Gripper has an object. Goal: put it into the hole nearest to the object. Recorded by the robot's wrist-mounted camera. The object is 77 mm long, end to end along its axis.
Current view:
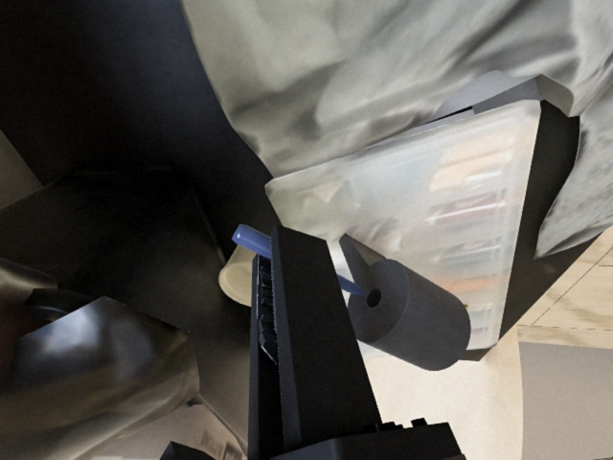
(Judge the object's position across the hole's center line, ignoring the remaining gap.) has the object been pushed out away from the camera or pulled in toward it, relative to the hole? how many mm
pulled in toward the camera, 2 mm
